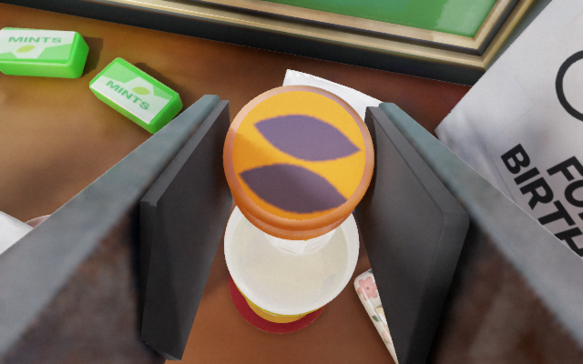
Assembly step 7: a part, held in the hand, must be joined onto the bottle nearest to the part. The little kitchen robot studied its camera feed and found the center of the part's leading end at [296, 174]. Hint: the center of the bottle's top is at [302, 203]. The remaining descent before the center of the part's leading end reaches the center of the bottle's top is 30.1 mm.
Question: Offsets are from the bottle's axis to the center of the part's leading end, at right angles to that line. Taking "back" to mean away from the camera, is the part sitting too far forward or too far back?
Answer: too far forward
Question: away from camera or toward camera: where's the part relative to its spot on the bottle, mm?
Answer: toward camera, 2.5 mm
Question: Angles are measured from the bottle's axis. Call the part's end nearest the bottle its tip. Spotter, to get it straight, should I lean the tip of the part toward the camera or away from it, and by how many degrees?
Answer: Toward the camera, 10°
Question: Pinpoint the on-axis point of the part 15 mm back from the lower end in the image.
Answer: [298, 159]
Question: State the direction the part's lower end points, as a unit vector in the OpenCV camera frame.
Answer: [-0.02, 0.19, 0.98]
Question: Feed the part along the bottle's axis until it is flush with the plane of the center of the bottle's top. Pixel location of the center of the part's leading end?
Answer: [289, 207]
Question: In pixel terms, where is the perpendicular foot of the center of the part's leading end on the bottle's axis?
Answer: [313, 169]
